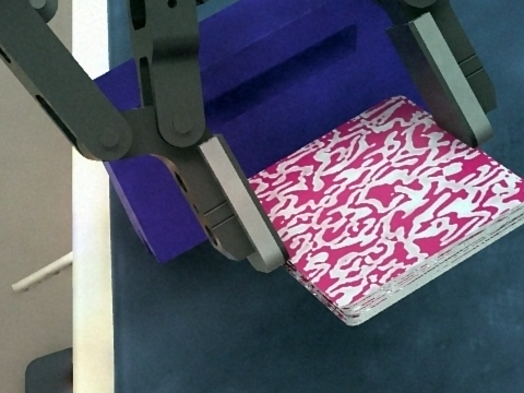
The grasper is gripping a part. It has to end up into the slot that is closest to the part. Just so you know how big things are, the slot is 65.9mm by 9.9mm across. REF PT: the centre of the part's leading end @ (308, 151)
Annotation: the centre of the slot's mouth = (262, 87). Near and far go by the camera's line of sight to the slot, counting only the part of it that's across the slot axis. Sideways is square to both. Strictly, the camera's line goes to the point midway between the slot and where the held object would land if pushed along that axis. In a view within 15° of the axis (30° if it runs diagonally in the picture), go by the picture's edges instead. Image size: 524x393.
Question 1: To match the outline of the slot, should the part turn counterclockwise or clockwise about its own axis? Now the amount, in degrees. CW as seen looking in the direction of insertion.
0 degrees
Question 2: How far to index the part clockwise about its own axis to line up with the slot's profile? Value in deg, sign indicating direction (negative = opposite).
0
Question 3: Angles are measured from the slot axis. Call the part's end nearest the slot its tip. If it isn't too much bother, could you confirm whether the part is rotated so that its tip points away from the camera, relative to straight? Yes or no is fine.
Yes
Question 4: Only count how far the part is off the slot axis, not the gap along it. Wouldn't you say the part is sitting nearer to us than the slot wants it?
No
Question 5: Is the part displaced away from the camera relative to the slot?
Yes
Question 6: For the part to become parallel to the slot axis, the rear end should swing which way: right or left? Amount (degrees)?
Left, 7 degrees
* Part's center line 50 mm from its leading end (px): (383, 208)
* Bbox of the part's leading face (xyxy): [220, 95, 394, 209]
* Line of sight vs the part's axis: 29 degrees
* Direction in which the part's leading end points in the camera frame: [-0.34, -0.31, 0.89]
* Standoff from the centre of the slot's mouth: 32.1 mm
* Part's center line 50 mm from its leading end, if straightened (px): (381, 243)
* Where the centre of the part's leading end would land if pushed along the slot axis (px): (266, 99)
